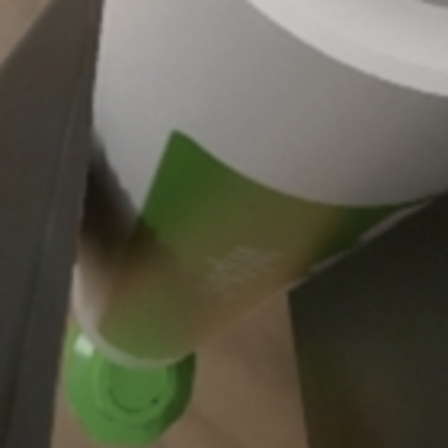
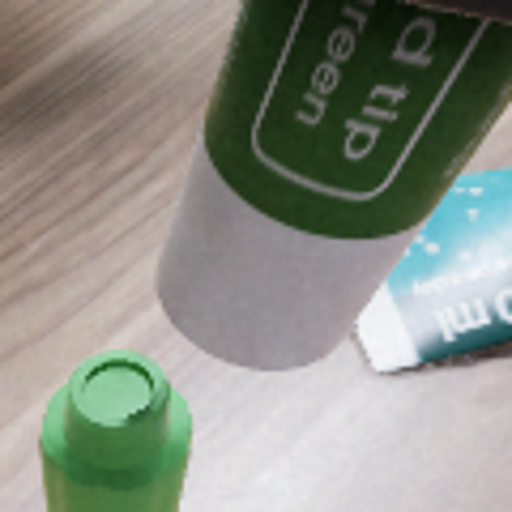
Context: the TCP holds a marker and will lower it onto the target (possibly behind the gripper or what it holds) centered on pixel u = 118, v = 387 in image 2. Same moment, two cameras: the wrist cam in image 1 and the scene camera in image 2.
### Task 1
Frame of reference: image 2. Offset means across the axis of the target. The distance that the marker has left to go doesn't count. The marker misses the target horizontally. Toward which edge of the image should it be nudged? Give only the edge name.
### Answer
left

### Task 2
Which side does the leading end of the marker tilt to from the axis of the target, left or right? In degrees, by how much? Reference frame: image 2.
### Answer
Left, 10°

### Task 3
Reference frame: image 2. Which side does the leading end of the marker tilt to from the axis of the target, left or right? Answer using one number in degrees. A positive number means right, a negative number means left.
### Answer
-10
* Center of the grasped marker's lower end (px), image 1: [149, 281]
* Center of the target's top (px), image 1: [137, 378]
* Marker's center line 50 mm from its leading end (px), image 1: [216, 169]
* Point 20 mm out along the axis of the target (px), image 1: [152, 406]
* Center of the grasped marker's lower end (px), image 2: [251, 293]
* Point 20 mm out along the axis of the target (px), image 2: [126, 228]
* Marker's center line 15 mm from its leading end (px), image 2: [332, 132]
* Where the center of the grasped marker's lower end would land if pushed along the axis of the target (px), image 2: [228, 384]
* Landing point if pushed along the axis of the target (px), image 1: [140, 276]

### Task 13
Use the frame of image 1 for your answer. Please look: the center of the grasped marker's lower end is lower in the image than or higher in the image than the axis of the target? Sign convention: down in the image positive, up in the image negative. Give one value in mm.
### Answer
-10.9
